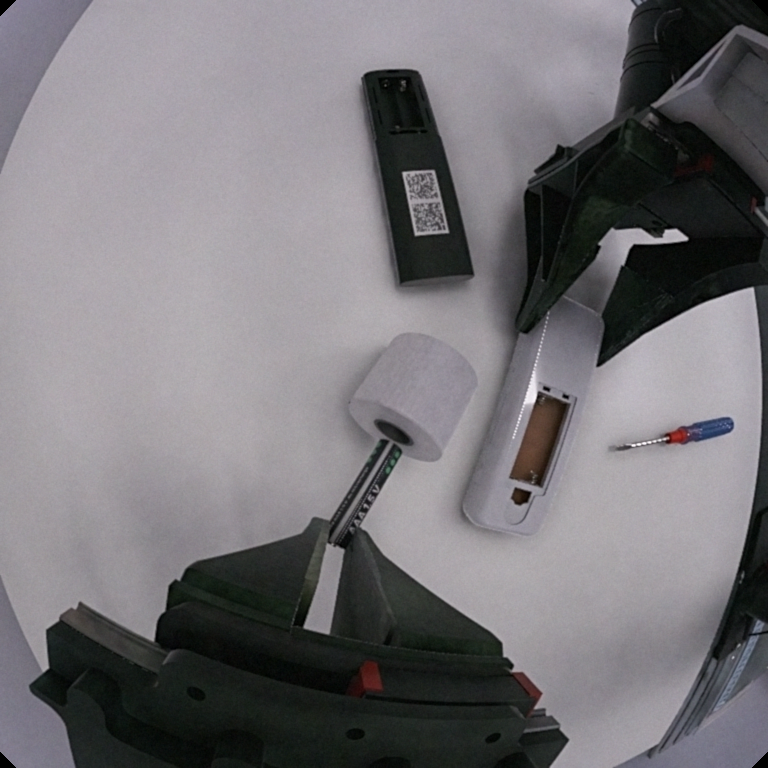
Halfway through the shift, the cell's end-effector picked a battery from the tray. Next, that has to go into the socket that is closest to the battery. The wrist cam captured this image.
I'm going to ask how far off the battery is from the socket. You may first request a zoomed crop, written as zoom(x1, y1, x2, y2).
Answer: zoom(290, 380, 450, 540)
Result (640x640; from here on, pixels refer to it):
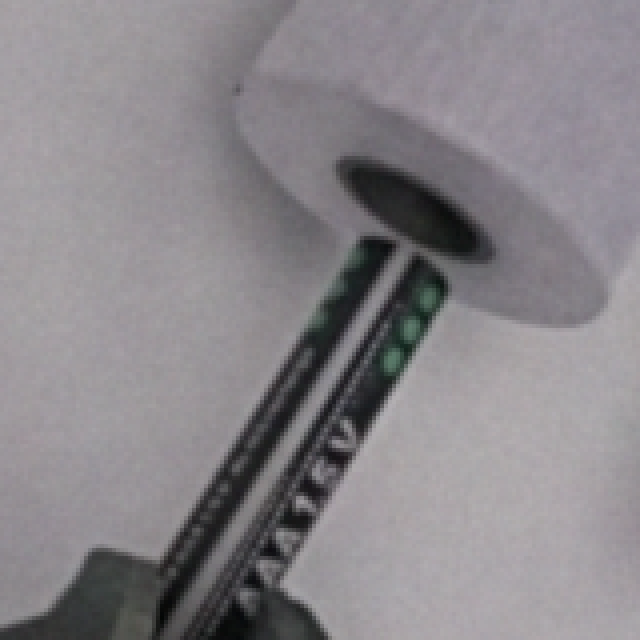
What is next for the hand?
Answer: Tilt the battery's rear end 3° farther from the camera, pivoting on its leading end. Move the battery 1.9 mm left and 5.3 mm closer to the camera. Then slide it straight in.
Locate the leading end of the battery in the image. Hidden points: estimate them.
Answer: [406, 262]
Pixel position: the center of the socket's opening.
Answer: [413, 211]
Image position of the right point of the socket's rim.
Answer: [478, 251]
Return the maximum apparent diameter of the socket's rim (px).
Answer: 152
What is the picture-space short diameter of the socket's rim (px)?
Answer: 49
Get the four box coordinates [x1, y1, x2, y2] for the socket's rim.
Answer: [348, 165, 480, 255]
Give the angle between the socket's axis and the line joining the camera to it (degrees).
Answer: 71
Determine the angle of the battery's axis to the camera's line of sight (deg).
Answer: 70
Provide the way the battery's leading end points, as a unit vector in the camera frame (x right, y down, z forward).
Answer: [0.48, -0.74, 0.46]
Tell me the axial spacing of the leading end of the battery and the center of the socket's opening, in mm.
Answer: 3.0
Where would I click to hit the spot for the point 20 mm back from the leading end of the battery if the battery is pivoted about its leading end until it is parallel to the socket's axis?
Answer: [297, 436]
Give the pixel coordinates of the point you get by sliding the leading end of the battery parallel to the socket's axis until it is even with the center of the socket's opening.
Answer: [421, 236]
